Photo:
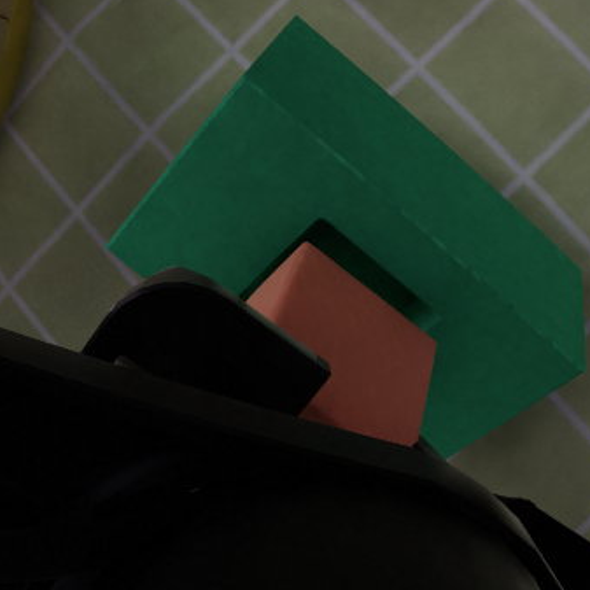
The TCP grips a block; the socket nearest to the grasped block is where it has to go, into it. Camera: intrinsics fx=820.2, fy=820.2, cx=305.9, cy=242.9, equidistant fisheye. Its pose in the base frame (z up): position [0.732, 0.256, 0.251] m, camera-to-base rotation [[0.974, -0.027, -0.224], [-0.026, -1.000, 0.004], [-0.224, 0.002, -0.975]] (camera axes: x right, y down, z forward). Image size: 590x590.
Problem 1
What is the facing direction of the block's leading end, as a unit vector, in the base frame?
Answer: [0.07, 0.53, -0.85]
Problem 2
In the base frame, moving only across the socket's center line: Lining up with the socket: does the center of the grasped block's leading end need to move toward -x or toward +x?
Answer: -x
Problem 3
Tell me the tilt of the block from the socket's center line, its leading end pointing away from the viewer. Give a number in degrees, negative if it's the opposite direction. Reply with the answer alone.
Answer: 0
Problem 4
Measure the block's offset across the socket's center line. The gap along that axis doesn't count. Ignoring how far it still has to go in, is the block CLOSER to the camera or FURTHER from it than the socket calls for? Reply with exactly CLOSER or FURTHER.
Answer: CLOSER
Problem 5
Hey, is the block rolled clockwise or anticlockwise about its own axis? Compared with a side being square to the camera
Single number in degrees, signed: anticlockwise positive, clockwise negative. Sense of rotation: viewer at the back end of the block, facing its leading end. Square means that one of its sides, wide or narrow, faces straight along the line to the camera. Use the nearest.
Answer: -22
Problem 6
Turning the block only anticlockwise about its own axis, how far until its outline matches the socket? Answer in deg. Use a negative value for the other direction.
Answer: -2
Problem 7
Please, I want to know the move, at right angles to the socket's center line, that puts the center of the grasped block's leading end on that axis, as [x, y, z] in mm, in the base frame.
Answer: [-2.8, -5.2, -3.5]
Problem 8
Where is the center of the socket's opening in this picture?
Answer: [331, 312]
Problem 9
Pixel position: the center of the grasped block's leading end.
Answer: [321, 339]
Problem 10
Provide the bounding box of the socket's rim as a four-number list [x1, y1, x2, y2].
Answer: [225, 215, 443, 395]
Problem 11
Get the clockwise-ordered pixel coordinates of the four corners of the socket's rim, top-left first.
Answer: [225, 307], [320, 215], [443, 318], [340, 395]
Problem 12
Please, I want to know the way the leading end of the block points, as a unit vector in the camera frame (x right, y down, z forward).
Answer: [0.25, -0.53, 0.81]
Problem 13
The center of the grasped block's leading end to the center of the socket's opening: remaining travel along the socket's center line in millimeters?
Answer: 17.6 mm
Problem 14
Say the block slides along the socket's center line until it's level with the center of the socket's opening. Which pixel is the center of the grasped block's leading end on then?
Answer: [339, 291]
